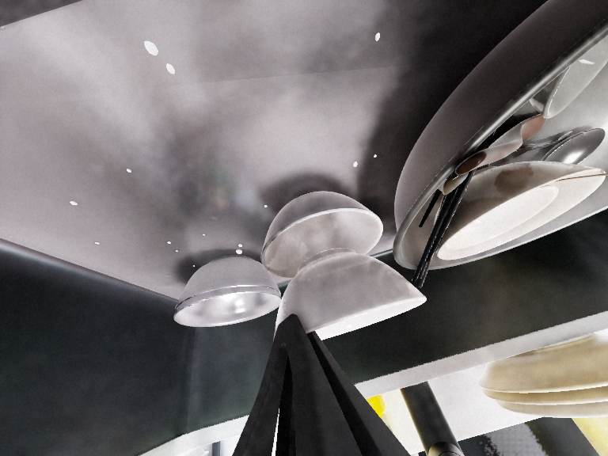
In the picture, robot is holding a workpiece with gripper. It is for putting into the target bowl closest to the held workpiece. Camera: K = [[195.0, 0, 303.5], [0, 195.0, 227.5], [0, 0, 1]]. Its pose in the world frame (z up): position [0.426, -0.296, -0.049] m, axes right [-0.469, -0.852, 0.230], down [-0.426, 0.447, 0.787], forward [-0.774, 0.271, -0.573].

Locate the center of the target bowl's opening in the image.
(323, 251)
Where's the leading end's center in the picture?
(326, 262)
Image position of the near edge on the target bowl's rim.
(312, 217)
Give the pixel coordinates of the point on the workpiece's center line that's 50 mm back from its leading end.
(347, 322)
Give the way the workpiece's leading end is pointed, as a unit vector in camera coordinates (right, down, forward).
[-0.26, -0.80, 0.54]
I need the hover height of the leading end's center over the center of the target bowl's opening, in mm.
12 mm
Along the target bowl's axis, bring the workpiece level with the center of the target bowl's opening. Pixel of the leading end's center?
(322, 251)
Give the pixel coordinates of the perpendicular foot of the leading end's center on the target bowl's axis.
(327, 262)
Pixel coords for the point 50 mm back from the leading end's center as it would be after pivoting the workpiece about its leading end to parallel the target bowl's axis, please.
(346, 322)
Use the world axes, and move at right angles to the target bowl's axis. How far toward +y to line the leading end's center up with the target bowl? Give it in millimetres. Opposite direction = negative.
-1
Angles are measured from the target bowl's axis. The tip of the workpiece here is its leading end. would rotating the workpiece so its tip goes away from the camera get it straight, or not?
yes
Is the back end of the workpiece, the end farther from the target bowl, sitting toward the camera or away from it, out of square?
Away from it
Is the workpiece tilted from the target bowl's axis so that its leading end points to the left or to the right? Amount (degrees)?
left, 1.0 degrees
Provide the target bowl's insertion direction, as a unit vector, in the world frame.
[0.00, 0.00, -1.00]
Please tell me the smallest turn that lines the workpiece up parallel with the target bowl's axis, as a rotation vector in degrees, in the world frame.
[0, 2, 0]
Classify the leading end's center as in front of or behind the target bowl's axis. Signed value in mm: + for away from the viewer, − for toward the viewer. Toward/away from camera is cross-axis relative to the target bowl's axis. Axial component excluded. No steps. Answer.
0
